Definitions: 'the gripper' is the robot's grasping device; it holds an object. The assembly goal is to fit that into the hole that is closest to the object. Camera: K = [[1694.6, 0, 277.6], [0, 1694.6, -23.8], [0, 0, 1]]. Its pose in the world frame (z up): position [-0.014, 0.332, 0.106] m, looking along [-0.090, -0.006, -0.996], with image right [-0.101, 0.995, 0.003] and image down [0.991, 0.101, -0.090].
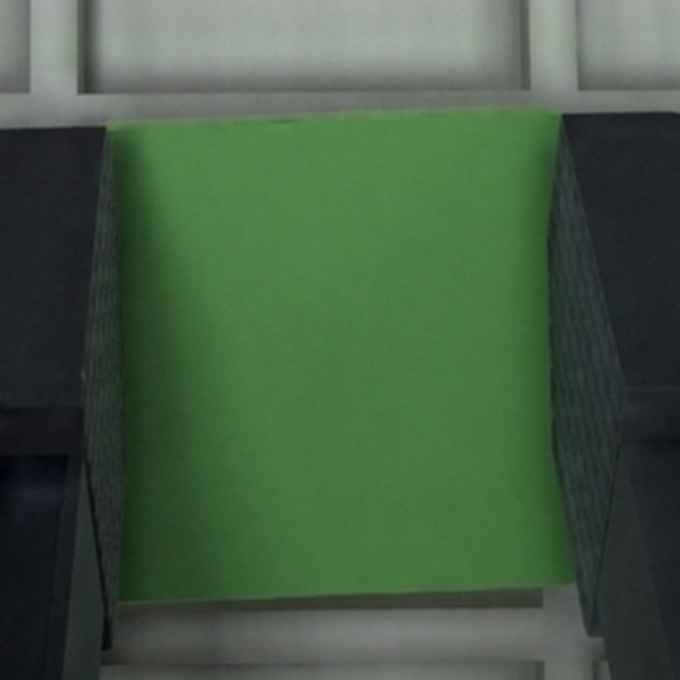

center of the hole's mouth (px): (307, 373)
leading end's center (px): (333, 342)
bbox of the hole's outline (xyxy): [74, 138, 544, 615]
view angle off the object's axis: 13°
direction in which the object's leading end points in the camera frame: [-0.01, -0.01, 1.00]
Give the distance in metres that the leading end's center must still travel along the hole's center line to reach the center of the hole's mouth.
Hard to tell from nearly end-on: probably 0.0000 to 0.0090 m. A side view would settle it.
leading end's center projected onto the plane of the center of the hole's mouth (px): (331, 335)
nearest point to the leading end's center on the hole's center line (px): (308, 381)
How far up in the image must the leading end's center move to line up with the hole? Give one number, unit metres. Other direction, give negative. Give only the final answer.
-0.0022
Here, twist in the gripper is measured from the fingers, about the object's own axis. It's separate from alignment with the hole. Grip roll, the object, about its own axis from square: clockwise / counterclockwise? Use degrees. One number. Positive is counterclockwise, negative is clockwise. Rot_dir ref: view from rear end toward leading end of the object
1
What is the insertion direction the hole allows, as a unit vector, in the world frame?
[0.00, 0.00, -1.00]
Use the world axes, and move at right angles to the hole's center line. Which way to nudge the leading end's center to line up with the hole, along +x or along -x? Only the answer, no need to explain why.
+x
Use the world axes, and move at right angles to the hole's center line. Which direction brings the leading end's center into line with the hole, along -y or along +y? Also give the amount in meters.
-y, 0.0012 m
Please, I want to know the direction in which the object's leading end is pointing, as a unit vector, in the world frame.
[-0.10, -0.01, -0.99]
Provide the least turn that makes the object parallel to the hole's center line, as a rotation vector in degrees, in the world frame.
[1, -6, 0]
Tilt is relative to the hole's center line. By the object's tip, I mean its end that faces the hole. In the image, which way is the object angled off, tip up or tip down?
Tip up
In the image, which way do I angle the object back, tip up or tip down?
Tip down
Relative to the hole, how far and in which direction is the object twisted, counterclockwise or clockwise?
It's twisted 2° counterclockwise.
